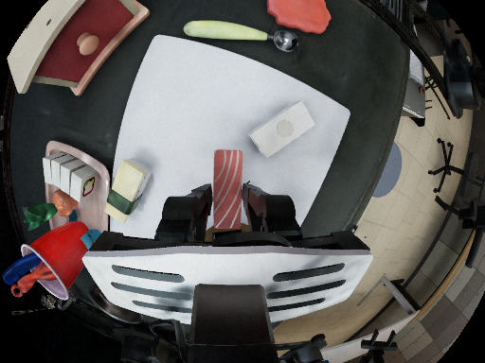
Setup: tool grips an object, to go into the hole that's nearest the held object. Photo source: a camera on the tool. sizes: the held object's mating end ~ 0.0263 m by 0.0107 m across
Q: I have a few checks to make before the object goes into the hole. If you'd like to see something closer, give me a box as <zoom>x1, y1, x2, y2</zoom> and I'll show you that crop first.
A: <zoom>150, 110, 310, 270</zoom>
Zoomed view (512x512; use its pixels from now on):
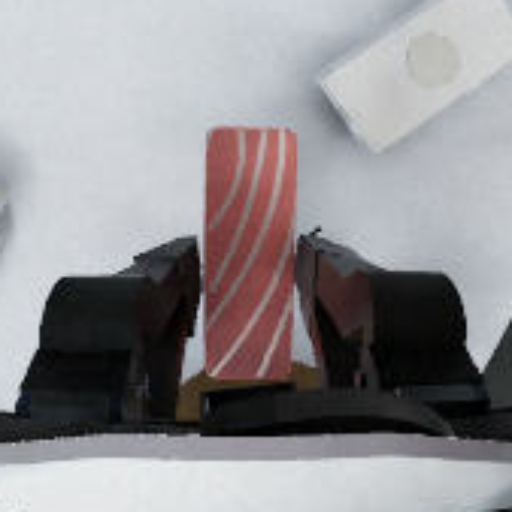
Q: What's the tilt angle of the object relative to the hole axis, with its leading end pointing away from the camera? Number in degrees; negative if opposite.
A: -12
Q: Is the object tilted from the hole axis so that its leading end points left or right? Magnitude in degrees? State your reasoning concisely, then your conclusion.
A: Leading end at (247, 373)
50 mm back along its center line: (249, 213)
If it were straight, that would be at (224, 221)
The difference has a component of 26.4 px right
At about 3.49 px/mm, that's 26.4 / 3.49 = 7.6 mm
Its rear end leans asin(7.6 / 50) = 9° that way, so its leading end points left
Answer: left, 9 deg
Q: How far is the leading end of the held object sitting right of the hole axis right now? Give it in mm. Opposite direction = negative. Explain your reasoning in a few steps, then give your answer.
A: Leading end at (247, 373), hole at (248, 398)
Gap along the axis ≈ 13.0 mm
Pushed straight in, it lands at (253, 406)
Its miss has a component of 3.4 px right
Scale that way ≈ 3.07 px/mm
Offset = 3.4 / 3.07 = 1.1 mm
Answer: 1.1
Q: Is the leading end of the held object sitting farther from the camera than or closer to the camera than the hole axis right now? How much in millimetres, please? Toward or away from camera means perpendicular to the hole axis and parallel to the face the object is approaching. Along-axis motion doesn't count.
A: closer, 4.9 mm
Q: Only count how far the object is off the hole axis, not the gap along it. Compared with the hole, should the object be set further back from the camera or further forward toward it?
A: Further back
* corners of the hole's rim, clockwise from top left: (205, 392), (290, 382), (293, 404), (204, 414)
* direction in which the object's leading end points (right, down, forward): [-0.03, 0.99, 0.10]
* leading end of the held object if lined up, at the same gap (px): (242, 365)
